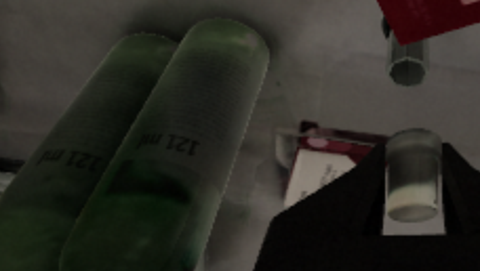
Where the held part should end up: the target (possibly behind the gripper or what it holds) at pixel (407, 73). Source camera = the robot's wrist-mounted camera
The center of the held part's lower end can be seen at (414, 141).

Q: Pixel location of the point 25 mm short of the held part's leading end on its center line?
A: (413, 202)

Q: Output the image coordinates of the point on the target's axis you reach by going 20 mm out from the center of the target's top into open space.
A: (407, 109)

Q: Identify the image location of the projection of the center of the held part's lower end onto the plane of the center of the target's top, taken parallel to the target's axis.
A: (414, 104)

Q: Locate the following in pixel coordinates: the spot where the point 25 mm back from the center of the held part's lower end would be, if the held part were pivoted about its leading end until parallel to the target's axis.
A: (413, 195)

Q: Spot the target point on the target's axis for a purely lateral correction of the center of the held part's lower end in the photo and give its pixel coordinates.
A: (406, 109)

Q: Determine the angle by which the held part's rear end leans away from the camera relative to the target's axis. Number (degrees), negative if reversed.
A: 11

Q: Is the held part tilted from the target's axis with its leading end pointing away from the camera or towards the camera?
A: Towards

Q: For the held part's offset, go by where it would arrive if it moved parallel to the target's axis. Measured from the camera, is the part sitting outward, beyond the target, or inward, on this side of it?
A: Outward

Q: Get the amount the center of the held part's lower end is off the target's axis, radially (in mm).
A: 17.9 mm
